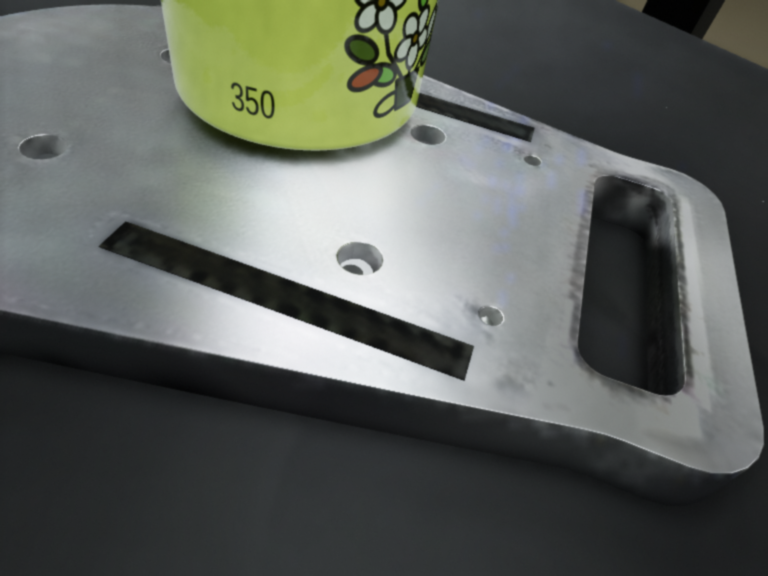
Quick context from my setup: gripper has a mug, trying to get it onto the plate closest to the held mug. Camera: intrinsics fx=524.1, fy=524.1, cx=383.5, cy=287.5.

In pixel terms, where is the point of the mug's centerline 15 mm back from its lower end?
[301, 45]
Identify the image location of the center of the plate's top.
[302, 156]
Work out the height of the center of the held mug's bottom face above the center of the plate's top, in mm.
5.8
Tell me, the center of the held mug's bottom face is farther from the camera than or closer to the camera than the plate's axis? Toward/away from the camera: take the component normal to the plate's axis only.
farther
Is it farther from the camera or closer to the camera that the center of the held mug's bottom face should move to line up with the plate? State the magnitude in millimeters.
32.6 mm closer
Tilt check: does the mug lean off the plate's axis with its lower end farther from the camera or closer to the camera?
closer
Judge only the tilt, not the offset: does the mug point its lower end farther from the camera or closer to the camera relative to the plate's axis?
closer
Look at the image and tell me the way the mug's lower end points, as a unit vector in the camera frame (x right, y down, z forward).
[-0.14, 0.67, 0.73]
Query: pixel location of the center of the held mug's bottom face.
[300, 87]
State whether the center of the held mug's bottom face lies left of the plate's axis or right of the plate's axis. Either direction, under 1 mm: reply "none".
left
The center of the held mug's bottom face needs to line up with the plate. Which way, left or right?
right
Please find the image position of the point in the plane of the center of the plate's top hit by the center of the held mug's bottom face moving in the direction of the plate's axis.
[300, 102]
